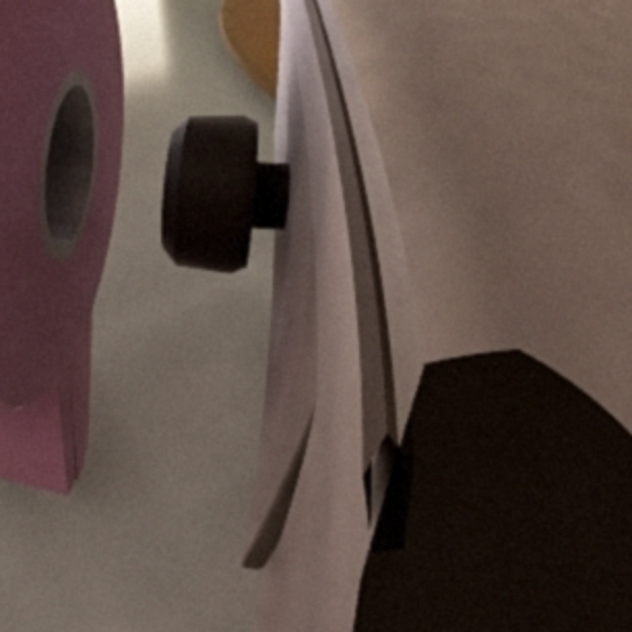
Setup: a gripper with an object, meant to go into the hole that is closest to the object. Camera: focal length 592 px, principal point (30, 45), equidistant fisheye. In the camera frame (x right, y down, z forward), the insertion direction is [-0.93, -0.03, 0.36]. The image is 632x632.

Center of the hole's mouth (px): (72, 166)
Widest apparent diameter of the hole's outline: 162 px
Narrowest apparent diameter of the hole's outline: 46 px
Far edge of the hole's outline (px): (92, 168)
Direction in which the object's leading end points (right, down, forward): [-0.93, -0.02, 0.36]
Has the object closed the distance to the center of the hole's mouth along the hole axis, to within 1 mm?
No
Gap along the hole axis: 13.5 mm
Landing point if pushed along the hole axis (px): (72, 180)
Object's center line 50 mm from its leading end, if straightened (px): (525, 201)
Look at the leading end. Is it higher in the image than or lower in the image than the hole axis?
Lower
